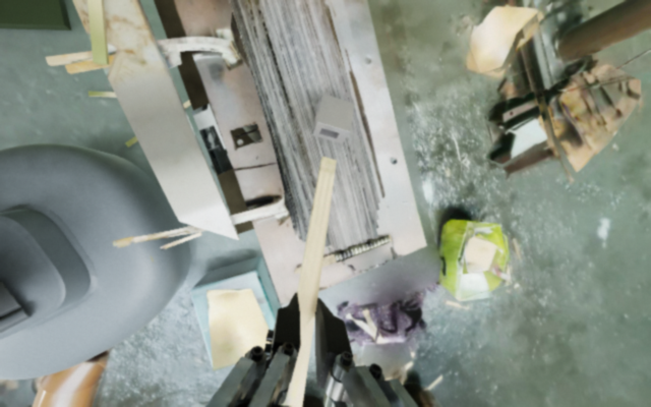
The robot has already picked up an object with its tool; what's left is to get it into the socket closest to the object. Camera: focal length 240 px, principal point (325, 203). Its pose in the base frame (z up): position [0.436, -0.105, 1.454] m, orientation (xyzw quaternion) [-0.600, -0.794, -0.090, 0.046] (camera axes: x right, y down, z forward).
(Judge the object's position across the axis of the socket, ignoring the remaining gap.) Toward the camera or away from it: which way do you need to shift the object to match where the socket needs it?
Toward
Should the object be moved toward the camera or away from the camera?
toward the camera
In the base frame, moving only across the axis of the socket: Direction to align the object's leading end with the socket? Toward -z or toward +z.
+z
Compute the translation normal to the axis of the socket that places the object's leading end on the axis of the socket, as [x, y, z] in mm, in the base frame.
[-1.5, -4.7, 4.2]
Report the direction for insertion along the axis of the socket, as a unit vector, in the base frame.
[-0.93, -0.04, -0.37]
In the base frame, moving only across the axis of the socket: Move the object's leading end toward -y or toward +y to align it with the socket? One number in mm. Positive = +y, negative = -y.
-5
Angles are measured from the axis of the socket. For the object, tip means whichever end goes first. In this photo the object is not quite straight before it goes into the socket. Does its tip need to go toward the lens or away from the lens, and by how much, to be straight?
Toward the lens, 12°
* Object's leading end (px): (328, 160)
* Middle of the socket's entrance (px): (329, 133)
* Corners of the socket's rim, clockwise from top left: (321, 128), (339, 133), (336, 138), (319, 133)
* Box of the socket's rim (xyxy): [319, 128, 339, 138]
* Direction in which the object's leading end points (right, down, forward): [0.13, -0.85, 0.51]
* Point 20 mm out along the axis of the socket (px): (326, 150)
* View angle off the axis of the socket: 55 degrees
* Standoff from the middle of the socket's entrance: 27 mm
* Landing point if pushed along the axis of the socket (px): (332, 137)
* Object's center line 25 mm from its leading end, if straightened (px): (324, 182)
